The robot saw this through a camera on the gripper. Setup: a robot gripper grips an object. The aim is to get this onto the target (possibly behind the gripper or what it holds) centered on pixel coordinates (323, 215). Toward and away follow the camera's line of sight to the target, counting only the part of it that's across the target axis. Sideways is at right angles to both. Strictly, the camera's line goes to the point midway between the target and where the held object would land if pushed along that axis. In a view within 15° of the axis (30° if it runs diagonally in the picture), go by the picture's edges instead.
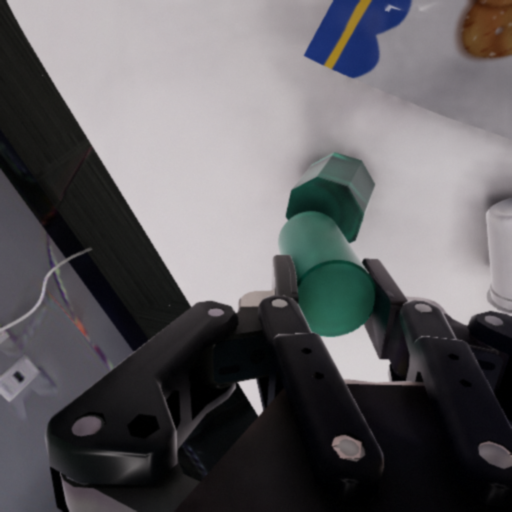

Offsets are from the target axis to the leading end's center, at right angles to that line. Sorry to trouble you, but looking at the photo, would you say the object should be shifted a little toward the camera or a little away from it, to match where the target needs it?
toward
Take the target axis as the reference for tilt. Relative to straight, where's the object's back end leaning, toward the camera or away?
It's leaning toward the camera.
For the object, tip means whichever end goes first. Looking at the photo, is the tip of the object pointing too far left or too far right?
It's pointing too far left.
